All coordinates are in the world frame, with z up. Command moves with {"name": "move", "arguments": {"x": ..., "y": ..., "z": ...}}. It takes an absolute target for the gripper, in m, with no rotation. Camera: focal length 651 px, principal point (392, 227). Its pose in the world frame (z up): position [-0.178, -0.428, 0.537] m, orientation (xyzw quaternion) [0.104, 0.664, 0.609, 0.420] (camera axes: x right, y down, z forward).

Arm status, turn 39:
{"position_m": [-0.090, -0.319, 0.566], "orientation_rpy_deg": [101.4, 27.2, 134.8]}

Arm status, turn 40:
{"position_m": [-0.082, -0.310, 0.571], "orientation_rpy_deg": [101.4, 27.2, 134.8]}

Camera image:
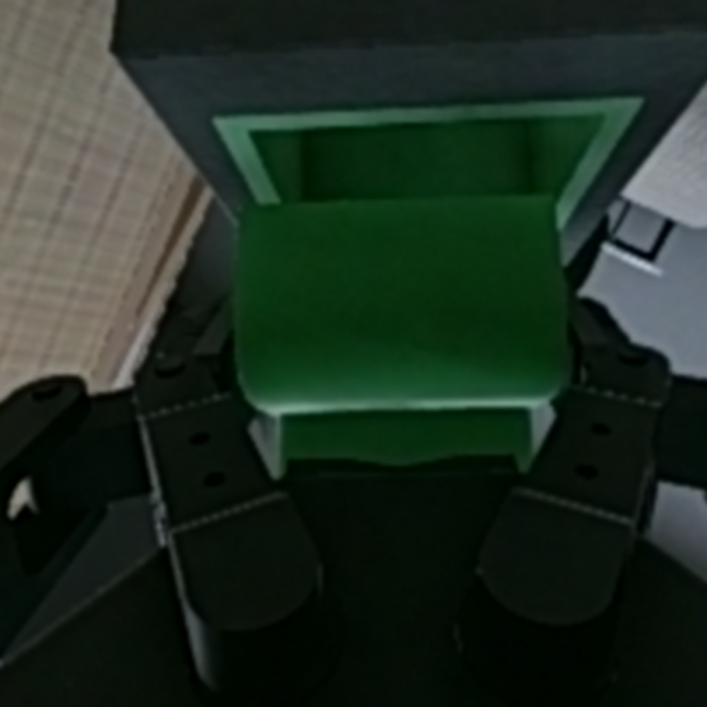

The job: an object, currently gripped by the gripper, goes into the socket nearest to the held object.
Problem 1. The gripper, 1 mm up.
{"name": "move", "arguments": {"x": -0.082, "y": -0.310, "z": 0.572}}

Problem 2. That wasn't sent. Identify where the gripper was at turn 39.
[-0.090, -0.319, 0.566]
